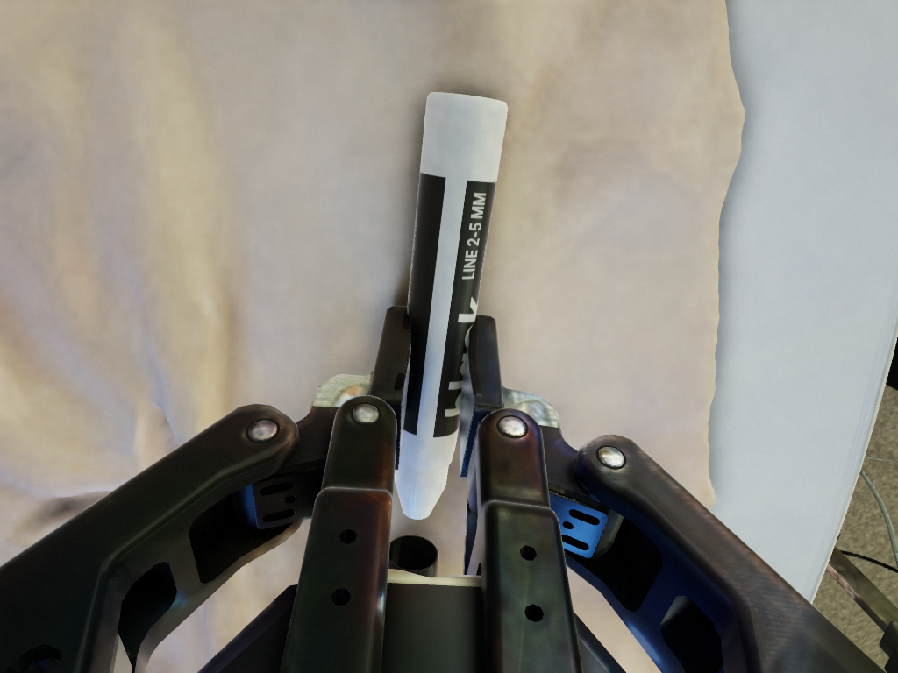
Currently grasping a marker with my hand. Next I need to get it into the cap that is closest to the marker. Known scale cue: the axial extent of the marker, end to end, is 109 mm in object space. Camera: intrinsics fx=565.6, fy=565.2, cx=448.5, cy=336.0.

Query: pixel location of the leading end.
(416, 510)
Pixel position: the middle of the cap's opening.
(412, 552)
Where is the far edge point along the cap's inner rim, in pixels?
(414, 536)
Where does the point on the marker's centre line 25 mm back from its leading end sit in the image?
(426, 433)
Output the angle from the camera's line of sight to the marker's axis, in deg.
53.4
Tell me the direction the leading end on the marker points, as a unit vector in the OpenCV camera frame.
[-0.12, 0.94, 0.33]
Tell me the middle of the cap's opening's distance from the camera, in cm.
17.9 cm
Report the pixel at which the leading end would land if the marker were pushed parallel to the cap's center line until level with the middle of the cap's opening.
(411, 555)
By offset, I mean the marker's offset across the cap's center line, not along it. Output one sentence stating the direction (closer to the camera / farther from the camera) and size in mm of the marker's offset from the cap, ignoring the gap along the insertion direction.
The marker is 1.5 mm closer to the camera.
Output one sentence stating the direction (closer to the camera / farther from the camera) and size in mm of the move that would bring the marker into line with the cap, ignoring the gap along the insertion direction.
Move it 1.5 mm farther from the camera.
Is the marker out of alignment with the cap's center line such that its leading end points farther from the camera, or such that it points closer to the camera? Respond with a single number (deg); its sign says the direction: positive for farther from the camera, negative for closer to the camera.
0.6
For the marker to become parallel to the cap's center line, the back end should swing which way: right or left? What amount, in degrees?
0.5 degrees left
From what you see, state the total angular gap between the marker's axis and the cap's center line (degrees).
0.8
